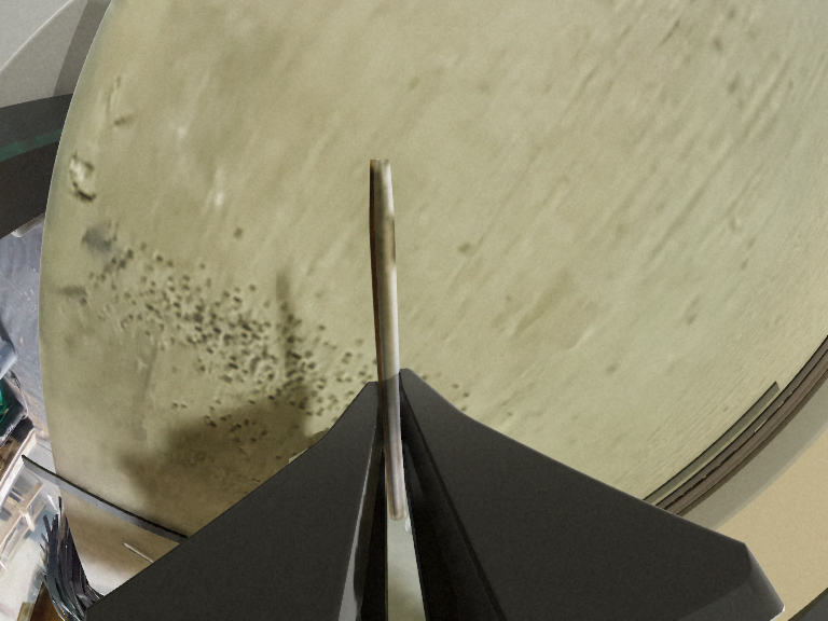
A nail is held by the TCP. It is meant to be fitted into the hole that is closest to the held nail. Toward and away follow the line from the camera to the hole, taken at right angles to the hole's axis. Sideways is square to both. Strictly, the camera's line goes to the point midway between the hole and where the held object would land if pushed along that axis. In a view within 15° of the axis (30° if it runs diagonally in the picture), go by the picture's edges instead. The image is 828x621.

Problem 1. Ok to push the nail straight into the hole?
No. Tilt the nail's back end 15° left and 2° toward the camera, pivoting on its leading end. Shift the nail 4.5 mm right and 1.7 mm away from the camera. Then slide it straight in.
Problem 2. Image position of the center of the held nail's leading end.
(397,515)
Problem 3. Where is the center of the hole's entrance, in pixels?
(418,523)
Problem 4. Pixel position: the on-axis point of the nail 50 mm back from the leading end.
(388,378)
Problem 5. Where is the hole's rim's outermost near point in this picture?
(424,534)
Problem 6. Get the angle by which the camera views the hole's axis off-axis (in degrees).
29°
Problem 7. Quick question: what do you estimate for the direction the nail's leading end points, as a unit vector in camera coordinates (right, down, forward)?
[0.01, 0.91, 0.41]
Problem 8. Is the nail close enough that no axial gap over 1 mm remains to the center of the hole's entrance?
no
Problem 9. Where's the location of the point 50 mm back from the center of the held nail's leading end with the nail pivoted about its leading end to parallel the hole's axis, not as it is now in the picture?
(335,404)
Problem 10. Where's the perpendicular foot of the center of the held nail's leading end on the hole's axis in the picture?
(408,504)
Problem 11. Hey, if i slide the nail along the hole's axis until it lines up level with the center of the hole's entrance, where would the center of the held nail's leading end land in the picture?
(408,534)
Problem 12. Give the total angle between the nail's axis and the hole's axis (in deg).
15°
